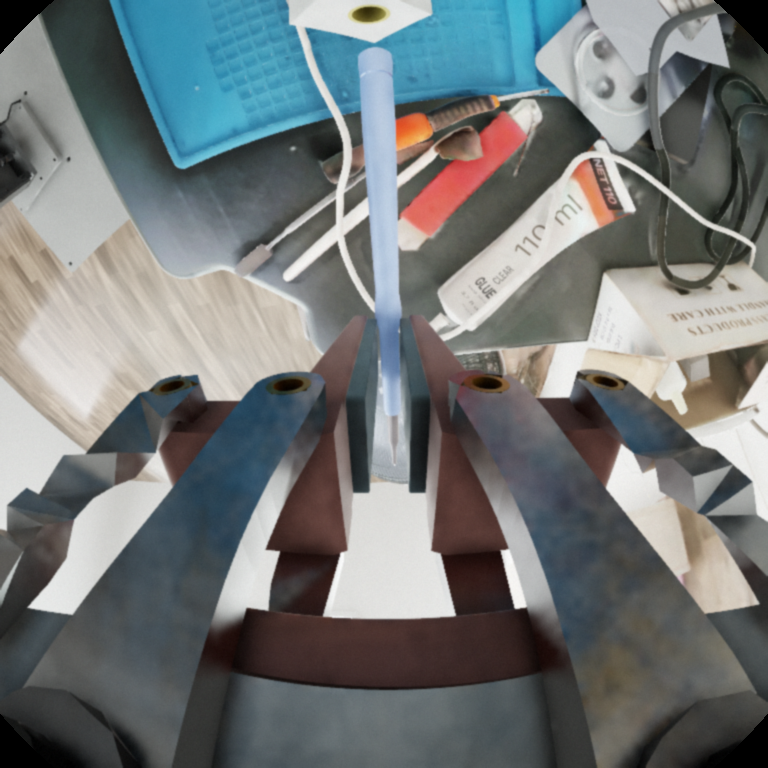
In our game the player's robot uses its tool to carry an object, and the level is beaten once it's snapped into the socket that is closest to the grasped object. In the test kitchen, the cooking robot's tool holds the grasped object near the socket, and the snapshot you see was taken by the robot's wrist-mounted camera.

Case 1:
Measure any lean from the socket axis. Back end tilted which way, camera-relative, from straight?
Toward the camera.

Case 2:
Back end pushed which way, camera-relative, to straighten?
Away from the camera.

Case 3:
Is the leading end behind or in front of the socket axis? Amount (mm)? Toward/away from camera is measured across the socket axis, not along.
In front, 3 mm

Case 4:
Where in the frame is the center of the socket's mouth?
(369, 14)

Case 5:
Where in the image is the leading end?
(374, 53)

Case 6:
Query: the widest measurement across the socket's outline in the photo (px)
34 px

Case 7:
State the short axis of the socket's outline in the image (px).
16 px

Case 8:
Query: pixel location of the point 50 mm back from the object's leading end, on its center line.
(382, 184)

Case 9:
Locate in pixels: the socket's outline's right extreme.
(386, 13)

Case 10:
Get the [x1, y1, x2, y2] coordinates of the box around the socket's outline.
[351, 6, 386, 22]

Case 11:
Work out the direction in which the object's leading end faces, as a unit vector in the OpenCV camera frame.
[-0.05, -0.94, -0.33]

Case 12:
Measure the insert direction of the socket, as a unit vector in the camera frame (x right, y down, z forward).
[-0.06, -0.89, -0.45]

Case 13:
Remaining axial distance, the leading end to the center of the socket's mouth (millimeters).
20 mm

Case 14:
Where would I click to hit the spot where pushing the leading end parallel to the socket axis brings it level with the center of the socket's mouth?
(371, 10)

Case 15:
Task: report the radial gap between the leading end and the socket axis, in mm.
3 mm
